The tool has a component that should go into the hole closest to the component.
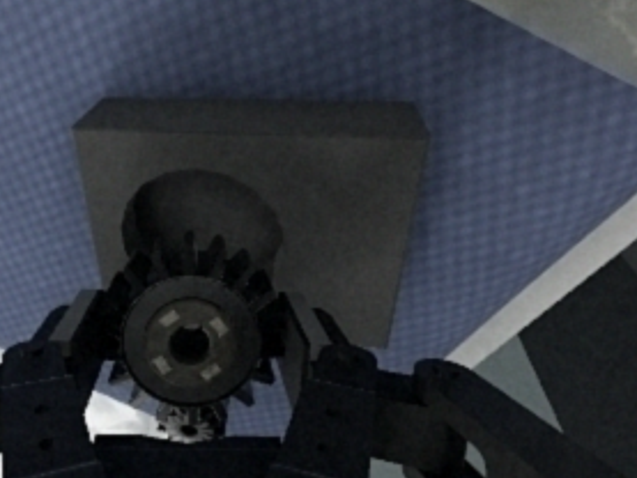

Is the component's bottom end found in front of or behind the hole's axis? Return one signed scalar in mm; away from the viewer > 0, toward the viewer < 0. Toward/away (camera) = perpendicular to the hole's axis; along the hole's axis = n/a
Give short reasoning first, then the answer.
Leading end at [191, 313], hole at [200, 243]
Gap along the axis ≈ 17.7 mm
Pushed straight in, it lands at [202, 277]
Its miss has a component of 31.9 px away from the viewer
Scale that way ≈ 2.4 px/mm
Offset = 31.9 / 2.4 = 13.3 mm
So: +13.3
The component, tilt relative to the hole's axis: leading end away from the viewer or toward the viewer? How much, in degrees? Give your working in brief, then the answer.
Leading end at [191, 313]
20 mm back along its center line: [190, 340]
If it were straight, that would be at [176, 362]
The difference has a component of 20.1 px toward the viewer
At about 2.53 px/mm, that's 20.1 / 2.53 = 7.9 mm
Its rear end leans asin(7.9 / 20) = 23° that way, so its leading end points away from the viewer
So: Away, 23°
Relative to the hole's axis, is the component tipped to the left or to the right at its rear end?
Right
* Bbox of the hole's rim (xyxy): [122, 168, 283, 306]
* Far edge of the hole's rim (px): [182, 301]
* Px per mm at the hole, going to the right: 3.1
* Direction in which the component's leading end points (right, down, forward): [0.00, -0.19, 0.98]
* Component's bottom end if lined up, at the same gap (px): [189, 277]
